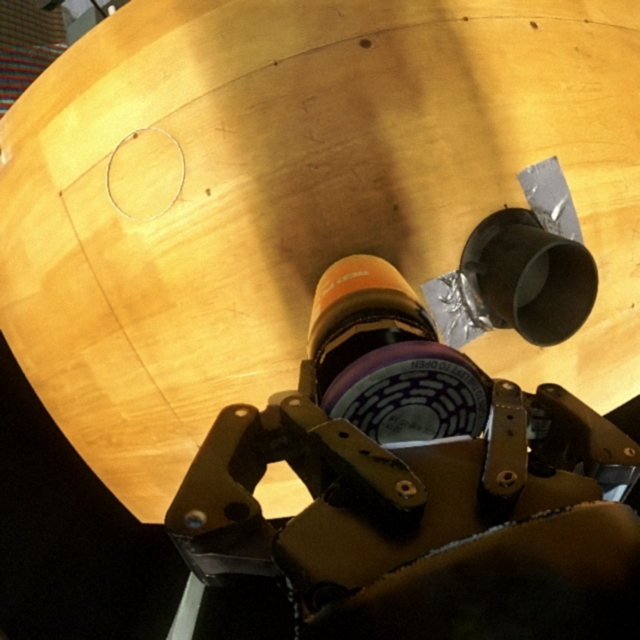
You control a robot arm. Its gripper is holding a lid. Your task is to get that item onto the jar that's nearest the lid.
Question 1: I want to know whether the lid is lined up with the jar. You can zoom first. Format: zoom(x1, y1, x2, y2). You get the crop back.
zoom(230, 190, 540, 500)
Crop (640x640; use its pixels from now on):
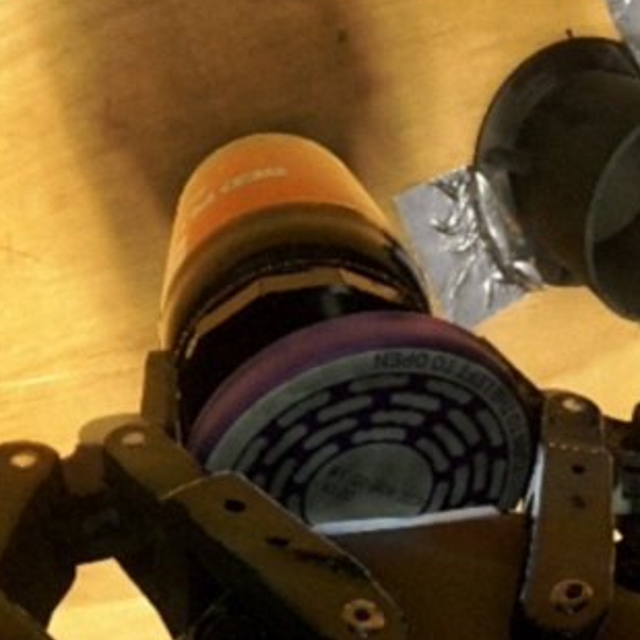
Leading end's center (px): (360, 469)
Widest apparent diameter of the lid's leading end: 351 px
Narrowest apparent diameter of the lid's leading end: 263 px
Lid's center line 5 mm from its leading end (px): (366, 486)
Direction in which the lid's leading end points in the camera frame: [-0.01, -0.37, 0.93]
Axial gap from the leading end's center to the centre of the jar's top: 18.6 mm
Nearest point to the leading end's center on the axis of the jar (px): (326, 468)
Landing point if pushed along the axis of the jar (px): (345, 414)
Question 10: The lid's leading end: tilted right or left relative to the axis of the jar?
Left
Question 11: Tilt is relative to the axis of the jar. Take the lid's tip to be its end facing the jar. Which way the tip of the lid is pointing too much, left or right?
It points too much to the left.
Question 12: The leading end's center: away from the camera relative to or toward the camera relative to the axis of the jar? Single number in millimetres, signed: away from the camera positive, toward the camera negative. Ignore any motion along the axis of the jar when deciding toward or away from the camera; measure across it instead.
2.3
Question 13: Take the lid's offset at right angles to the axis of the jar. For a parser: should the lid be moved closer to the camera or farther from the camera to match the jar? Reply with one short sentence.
It should be moved closer to the camera.
